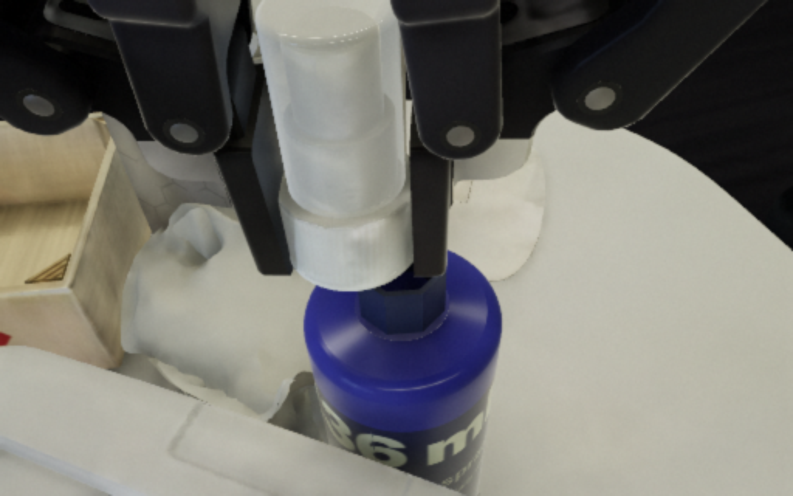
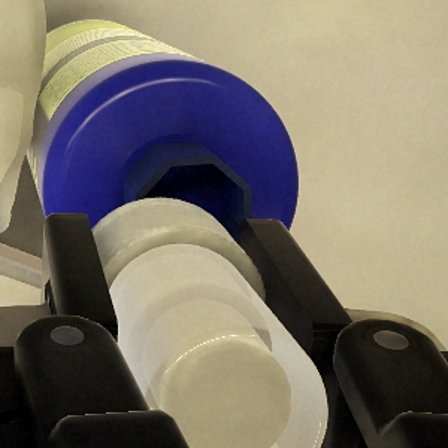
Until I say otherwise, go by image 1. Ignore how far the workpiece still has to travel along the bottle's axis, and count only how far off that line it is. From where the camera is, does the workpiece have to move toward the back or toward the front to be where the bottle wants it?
back
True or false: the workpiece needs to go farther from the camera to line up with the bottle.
True
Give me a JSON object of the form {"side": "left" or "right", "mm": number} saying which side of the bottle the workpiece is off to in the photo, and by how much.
{"side": "left", "mm": 9.8}
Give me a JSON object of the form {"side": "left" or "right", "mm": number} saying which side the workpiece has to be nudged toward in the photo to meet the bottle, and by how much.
{"side": "right", "mm": 9.8}
